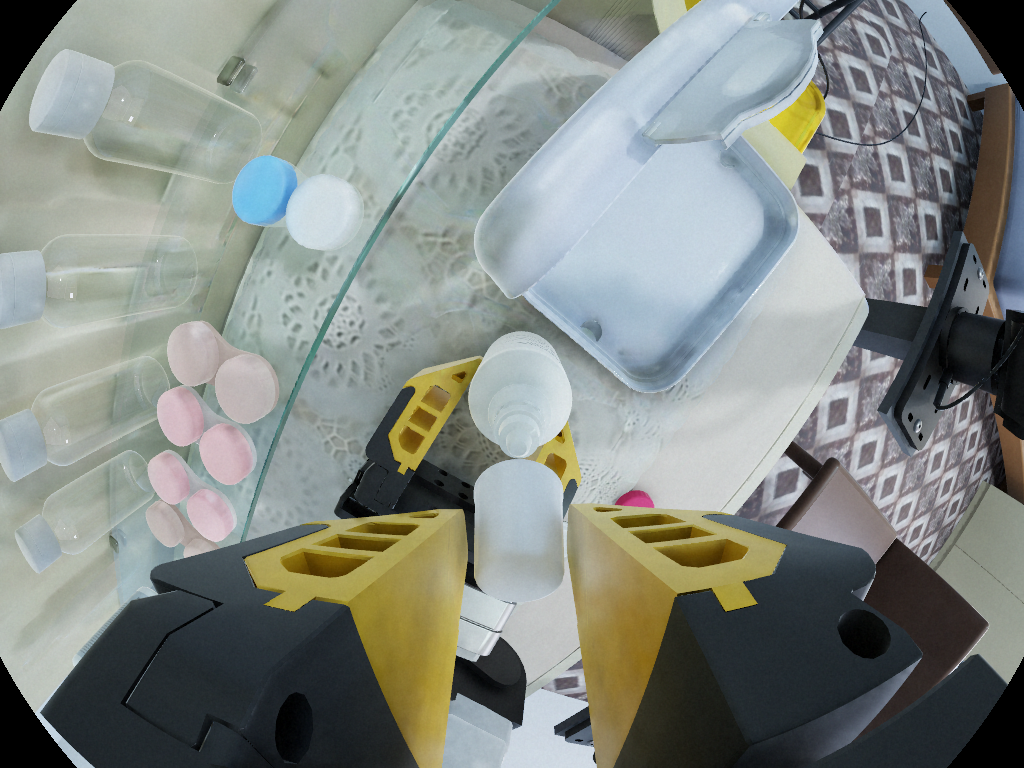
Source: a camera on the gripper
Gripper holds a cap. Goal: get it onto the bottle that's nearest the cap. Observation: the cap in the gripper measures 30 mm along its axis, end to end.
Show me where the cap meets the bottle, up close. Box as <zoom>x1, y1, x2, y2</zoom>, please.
<zoom>390, 410, 580, 600</zoom>
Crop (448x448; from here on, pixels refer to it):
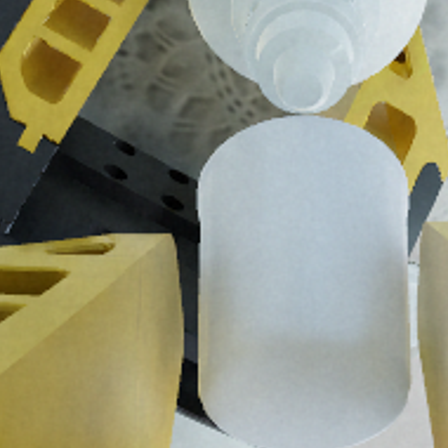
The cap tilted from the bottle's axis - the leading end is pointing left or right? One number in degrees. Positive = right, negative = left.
-1
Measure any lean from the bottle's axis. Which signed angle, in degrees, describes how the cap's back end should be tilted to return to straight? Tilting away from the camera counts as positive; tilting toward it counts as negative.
-11°
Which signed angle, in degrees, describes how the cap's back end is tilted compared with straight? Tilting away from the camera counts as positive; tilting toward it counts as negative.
+11°
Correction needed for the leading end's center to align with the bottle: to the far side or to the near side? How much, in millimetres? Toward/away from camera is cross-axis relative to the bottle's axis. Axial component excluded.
8 mm to the near side
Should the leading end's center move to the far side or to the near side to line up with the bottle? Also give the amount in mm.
8 mm to the near side
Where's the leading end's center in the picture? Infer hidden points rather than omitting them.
[302, 197]
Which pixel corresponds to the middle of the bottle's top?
[303, 90]
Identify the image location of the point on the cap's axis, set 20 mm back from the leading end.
[304, 323]
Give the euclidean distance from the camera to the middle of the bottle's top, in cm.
12.2 cm
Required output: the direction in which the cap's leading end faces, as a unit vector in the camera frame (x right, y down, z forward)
[0.01, -0.43, 0.90]
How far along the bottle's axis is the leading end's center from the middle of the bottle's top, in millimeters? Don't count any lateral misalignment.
14 mm
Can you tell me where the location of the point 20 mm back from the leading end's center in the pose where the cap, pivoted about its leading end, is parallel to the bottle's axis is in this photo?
[302, 297]
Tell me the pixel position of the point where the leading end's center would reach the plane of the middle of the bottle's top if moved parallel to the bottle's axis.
[303, 142]
